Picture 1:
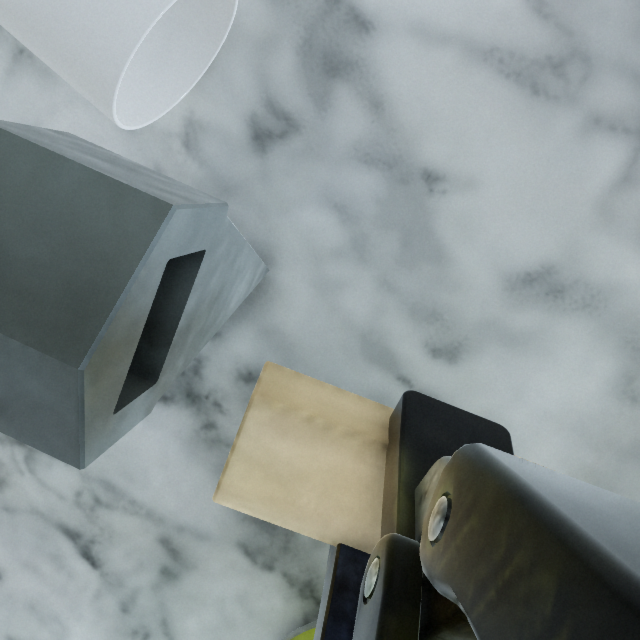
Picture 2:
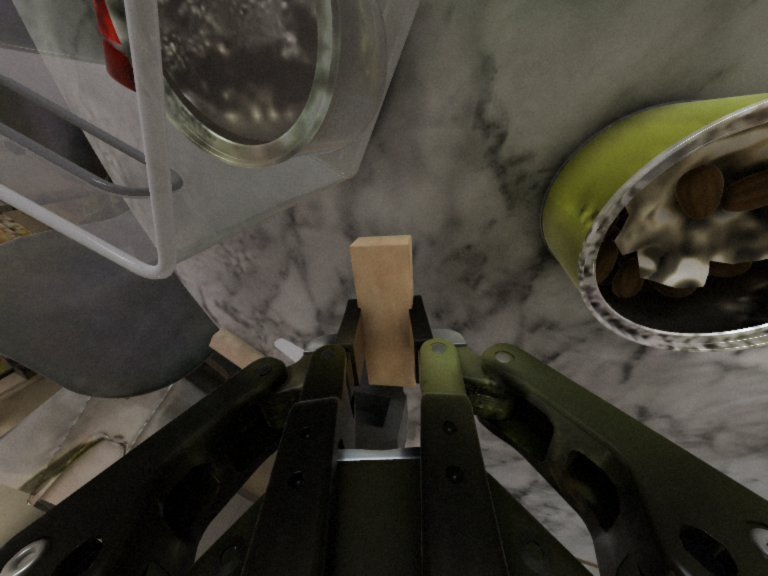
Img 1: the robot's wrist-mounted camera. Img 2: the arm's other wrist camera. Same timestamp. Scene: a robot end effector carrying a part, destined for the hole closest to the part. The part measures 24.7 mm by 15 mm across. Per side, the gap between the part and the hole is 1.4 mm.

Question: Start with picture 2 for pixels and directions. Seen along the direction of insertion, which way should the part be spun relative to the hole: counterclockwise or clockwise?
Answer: It should be spun clockwise.

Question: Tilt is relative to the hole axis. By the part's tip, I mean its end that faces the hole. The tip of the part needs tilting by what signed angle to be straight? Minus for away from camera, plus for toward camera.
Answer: -6°

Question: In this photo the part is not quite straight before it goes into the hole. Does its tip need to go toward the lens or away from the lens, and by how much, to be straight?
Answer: Away from the lens, 6°

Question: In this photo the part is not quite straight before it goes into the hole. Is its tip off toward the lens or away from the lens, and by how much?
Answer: Toward the lens, 6°

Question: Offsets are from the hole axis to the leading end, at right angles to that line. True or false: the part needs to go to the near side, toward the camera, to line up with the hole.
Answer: True

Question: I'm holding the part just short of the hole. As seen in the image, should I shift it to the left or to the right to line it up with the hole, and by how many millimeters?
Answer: To the left, 19.0 mm

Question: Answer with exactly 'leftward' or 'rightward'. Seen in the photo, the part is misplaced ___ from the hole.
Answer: rightward

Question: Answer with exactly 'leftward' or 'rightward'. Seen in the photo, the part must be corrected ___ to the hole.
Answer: leftward

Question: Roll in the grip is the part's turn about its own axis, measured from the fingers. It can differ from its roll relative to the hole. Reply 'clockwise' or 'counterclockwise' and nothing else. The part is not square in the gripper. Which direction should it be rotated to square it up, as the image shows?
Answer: counterclockwise

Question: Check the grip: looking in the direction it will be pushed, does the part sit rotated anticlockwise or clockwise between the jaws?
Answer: It sits rotated clockwise between the jaws.
